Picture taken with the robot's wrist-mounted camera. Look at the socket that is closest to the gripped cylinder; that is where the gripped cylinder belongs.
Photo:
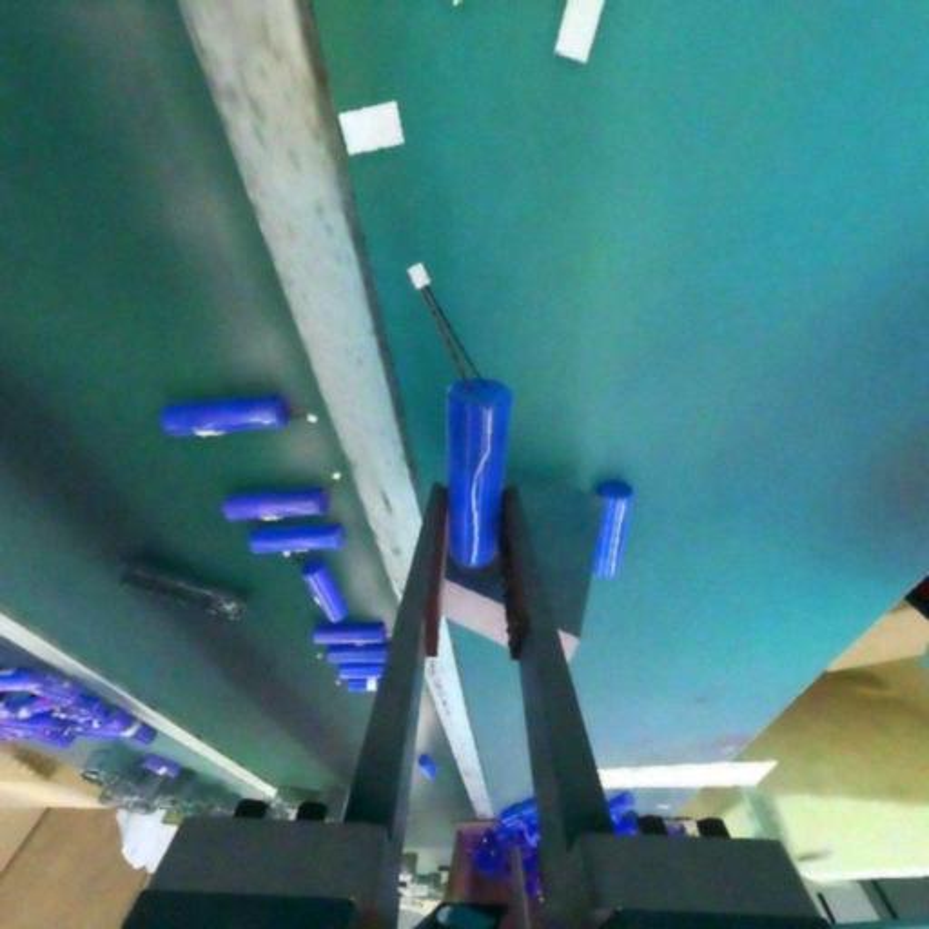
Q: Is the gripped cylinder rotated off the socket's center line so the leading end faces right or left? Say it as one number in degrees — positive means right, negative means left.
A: 3.3
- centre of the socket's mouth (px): (477, 556)
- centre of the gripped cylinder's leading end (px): (472, 549)
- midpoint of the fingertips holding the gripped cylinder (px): (473, 507)
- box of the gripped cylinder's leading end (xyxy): [449, 532, 495, 569]
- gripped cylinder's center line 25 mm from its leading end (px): (474, 502)
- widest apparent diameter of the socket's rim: 51 px
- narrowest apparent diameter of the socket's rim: 40 px
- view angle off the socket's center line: 39.6°
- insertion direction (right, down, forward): [-0.07, 0.81, 0.59]
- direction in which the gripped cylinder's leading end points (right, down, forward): [-0.01, 0.80, 0.60]
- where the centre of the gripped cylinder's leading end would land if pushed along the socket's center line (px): (471, 555)
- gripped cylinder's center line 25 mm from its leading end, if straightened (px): (478, 502)
